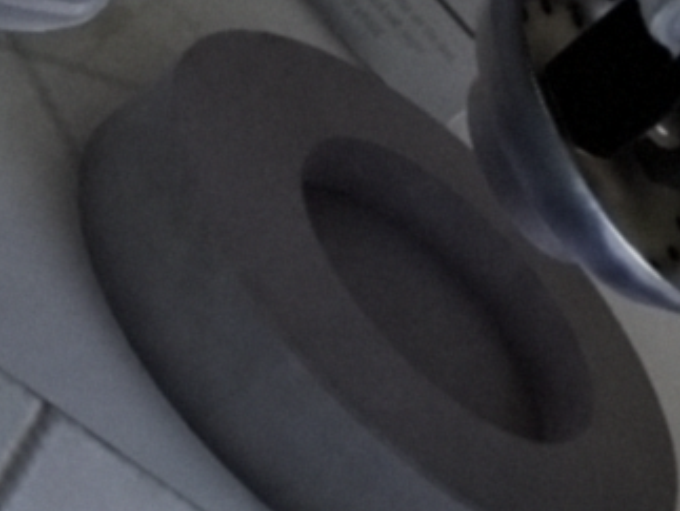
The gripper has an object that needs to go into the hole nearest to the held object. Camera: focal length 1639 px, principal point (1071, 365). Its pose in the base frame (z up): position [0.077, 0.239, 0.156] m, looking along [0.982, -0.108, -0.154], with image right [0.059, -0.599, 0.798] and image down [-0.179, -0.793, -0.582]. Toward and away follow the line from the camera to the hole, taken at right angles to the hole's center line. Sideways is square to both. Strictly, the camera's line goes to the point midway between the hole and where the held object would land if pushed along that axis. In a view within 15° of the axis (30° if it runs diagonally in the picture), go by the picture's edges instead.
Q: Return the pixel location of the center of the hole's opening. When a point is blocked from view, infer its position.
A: (458, 289)
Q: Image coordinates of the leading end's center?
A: (536, 166)
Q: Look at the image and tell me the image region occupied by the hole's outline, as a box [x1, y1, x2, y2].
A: [302, 137, 594, 444]
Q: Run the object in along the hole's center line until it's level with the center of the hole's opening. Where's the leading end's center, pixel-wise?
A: (429, 252)
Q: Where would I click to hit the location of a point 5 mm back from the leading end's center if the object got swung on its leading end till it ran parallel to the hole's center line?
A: (556, 150)
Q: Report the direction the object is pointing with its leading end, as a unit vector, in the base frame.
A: [0.12, 0.24, -0.96]
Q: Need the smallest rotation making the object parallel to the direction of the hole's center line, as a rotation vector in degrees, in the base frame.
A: [-14, 7, 0]
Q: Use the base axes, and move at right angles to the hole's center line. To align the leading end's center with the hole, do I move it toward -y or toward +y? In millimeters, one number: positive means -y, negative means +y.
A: 9
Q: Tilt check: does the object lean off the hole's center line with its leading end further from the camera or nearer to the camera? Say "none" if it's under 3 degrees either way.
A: further
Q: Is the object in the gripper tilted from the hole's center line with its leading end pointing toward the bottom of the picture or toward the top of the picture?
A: up
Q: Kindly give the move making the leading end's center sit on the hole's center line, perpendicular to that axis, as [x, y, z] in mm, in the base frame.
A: [-0.4, -8.9, 0.0]
